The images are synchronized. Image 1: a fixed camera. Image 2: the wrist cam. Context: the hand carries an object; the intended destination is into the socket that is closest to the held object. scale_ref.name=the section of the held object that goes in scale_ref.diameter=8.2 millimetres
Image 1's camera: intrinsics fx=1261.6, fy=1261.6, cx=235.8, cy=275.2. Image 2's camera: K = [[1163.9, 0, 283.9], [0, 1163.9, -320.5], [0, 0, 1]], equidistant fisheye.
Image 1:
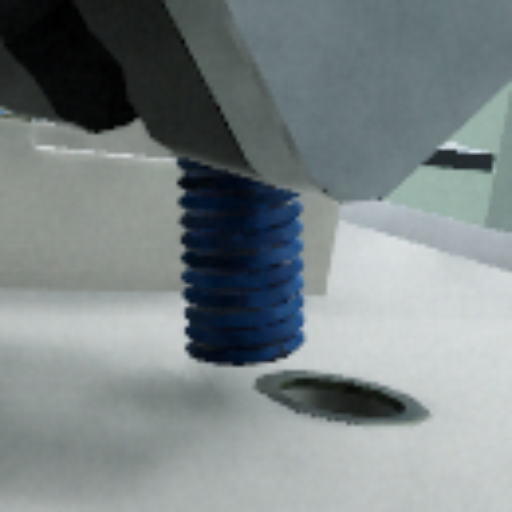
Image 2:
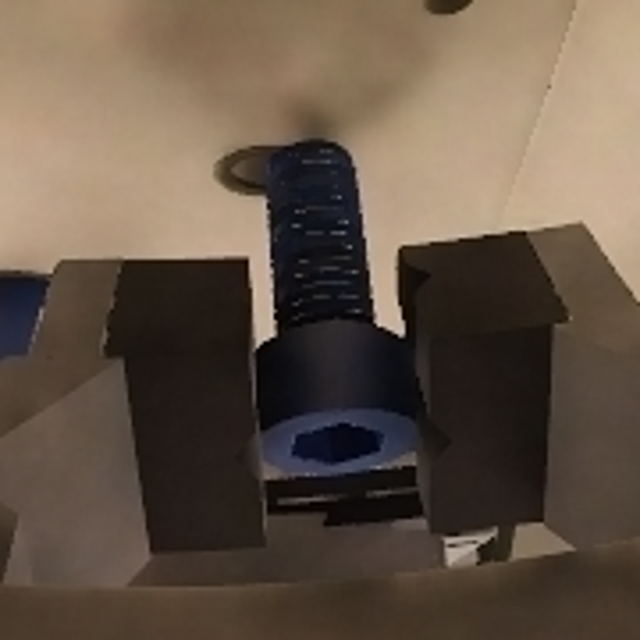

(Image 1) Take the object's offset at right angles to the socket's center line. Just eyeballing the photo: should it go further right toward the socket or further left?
It should go further right.

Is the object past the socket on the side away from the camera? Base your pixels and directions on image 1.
No

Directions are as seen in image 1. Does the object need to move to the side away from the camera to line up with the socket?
Yes

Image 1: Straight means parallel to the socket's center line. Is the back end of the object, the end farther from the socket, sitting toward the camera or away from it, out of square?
Toward the camera

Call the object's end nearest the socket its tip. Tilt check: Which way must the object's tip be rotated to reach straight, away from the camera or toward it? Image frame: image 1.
The tip must be rotated 8° toward the camera.

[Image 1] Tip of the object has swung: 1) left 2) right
2
